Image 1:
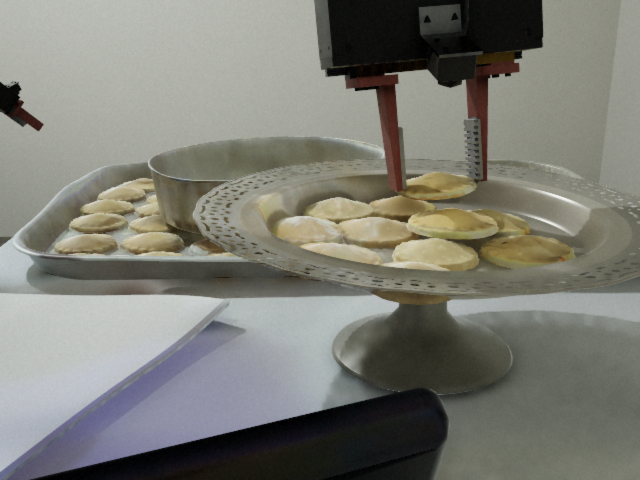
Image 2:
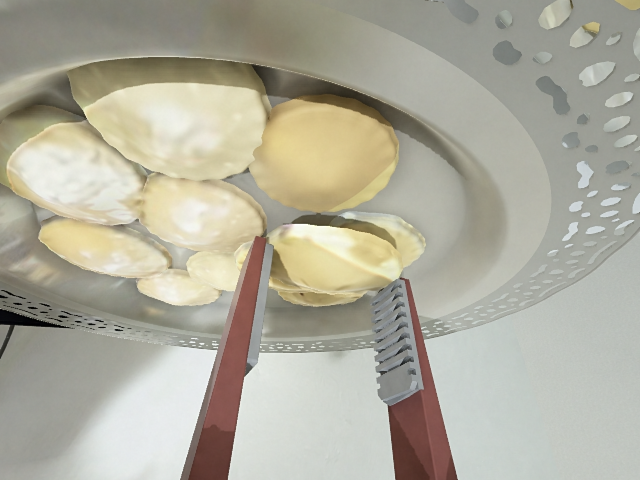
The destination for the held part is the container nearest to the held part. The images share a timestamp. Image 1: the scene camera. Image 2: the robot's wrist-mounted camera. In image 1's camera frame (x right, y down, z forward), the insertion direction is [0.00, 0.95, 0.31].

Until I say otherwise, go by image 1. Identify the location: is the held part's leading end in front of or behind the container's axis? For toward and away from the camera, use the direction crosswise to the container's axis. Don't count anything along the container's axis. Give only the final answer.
Behind

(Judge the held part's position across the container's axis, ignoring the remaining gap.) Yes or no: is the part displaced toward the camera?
No

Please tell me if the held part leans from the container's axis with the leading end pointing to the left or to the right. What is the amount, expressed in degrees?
4° right

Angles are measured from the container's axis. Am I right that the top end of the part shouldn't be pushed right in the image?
No

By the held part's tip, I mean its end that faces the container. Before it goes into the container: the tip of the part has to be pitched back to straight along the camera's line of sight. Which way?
Toward the lens

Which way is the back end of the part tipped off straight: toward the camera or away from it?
The back end is tipped toward the camera.
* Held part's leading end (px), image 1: (437, 188)
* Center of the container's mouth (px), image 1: (430, 212)
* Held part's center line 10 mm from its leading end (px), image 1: (437, 174)
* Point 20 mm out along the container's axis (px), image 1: (431, 181)
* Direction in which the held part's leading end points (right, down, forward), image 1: [0.07, 0.94, 0.33]
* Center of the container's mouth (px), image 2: (257, 281)
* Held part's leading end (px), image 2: (332, 261)
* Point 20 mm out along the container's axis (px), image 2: (252, 323)
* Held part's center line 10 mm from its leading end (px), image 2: (331, 285)
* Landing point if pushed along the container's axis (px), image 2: (332, 251)
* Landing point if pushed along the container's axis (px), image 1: (436, 194)

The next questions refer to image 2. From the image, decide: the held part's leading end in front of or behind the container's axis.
In front

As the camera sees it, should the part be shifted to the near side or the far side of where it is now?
the far side
